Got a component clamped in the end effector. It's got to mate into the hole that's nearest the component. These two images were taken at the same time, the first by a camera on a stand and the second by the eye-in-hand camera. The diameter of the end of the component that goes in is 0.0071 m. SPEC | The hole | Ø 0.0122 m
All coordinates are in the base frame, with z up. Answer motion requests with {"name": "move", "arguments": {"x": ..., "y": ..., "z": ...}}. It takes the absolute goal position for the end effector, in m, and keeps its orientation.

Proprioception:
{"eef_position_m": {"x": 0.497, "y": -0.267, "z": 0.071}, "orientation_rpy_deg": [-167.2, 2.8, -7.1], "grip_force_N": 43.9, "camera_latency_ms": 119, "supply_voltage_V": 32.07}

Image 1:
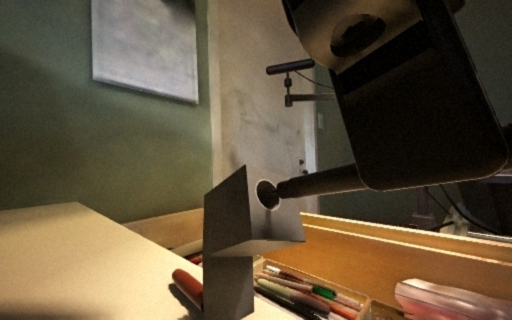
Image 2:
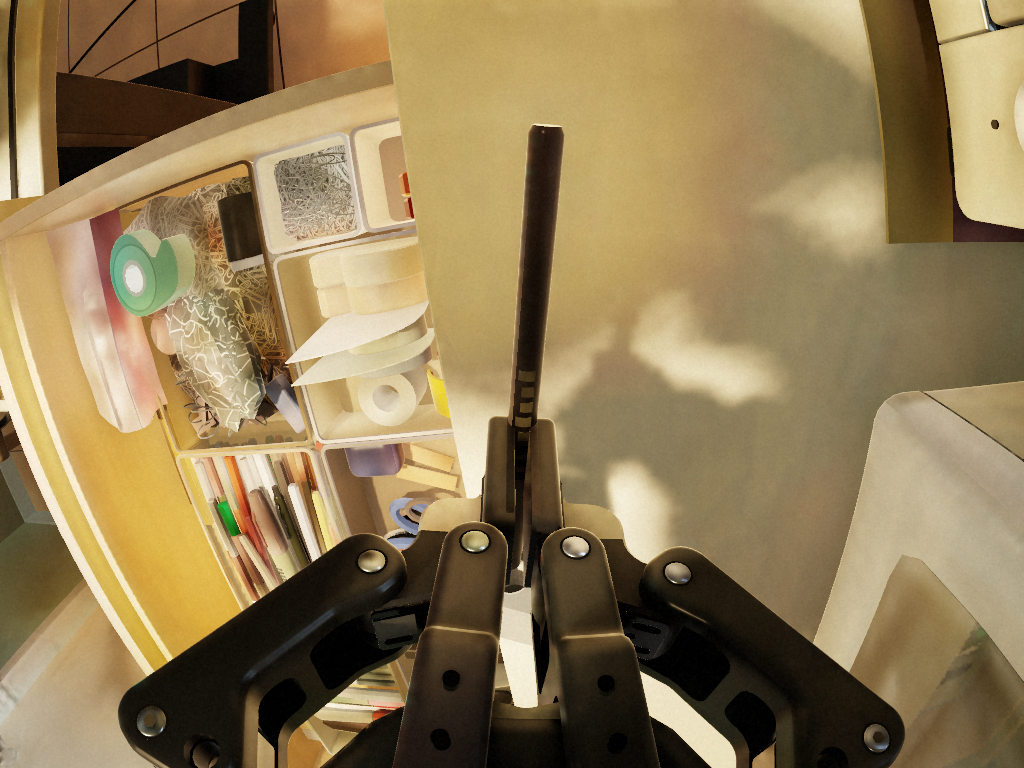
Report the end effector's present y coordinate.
-0.267 m
